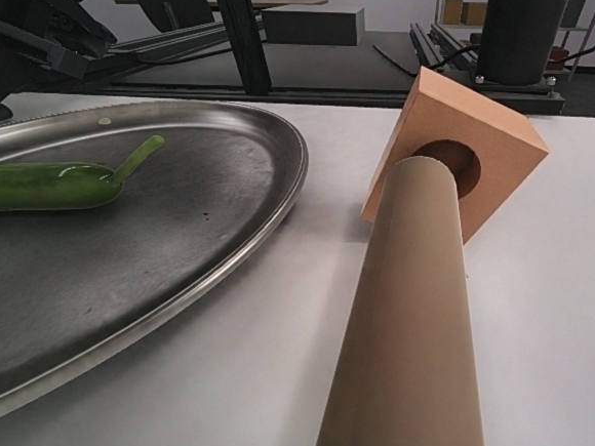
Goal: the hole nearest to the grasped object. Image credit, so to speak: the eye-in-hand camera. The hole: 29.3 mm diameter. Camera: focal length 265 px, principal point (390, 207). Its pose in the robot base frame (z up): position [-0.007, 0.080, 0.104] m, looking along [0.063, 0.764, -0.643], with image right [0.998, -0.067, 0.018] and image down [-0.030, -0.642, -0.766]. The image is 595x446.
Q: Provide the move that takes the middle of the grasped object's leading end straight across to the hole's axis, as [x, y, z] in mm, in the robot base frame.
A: [8.6, -1.6, -0.4]
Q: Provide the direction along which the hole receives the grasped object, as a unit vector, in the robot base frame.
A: [0.18, 0.98, 0.00]
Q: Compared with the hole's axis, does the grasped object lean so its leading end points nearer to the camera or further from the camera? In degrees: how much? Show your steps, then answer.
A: If it were straight, the grasped object would be seen about 35° from end-on
It's seen about 34° from end-on
Its rear end leans 35 - 34 = 1° nearer to the camera, so its leading end points further from the camera
So: Further, 1 deg
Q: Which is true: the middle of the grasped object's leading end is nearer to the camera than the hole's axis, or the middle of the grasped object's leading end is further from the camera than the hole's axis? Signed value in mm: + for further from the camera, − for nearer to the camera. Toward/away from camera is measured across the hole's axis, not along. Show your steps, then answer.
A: Leading end at (419, 184), hole at (442, 174)
Gap along the axis ≈ 9.0 mm
Pushed straight in, it lands at (420, 171)
Its miss has a component of 3.0 px nearer to the camera
Scale that way ≈ 2.14 px/mm
Offset = 3.0 / 2.14 = 1.4 mm
So: -1.4
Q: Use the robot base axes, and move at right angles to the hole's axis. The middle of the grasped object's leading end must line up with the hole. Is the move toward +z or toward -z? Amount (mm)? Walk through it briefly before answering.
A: Move to the right ≈ 8.6 mm, along [0.98, -0.18, 0.12]
Move further from the camera ≈ 1.4 mm, along [0.12, -0.02, -0.99]
z: 8.6 × 0.12 + 1.4 × -0.99 = -0.4 mm
So: -z, 0.4 mm
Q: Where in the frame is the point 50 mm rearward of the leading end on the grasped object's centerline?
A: (410, 307)
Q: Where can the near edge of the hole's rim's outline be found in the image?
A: (443, 139)
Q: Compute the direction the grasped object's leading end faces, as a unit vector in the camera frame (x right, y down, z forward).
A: [0.13, -0.63, 0.77]
